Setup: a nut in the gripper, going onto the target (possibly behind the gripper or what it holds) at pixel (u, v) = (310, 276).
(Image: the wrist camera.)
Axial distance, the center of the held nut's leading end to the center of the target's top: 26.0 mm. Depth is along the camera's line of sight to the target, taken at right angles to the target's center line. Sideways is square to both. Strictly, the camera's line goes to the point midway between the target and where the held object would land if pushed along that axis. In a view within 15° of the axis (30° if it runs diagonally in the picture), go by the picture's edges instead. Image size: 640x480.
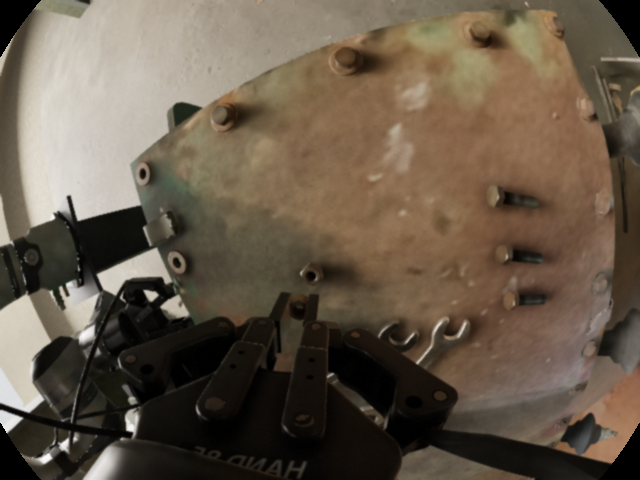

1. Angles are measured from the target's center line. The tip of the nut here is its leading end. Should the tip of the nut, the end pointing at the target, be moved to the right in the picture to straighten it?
Yes

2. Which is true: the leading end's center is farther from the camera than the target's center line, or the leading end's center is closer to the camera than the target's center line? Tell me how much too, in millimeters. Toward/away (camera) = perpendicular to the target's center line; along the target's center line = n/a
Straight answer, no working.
7.8 mm farther

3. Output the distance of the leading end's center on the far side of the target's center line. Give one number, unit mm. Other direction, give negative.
+7.8
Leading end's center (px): (300, 303)
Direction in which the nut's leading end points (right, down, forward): [0.06, -0.35, 0.93]
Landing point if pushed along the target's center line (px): (309, 286)
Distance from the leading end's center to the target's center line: 8.1 mm
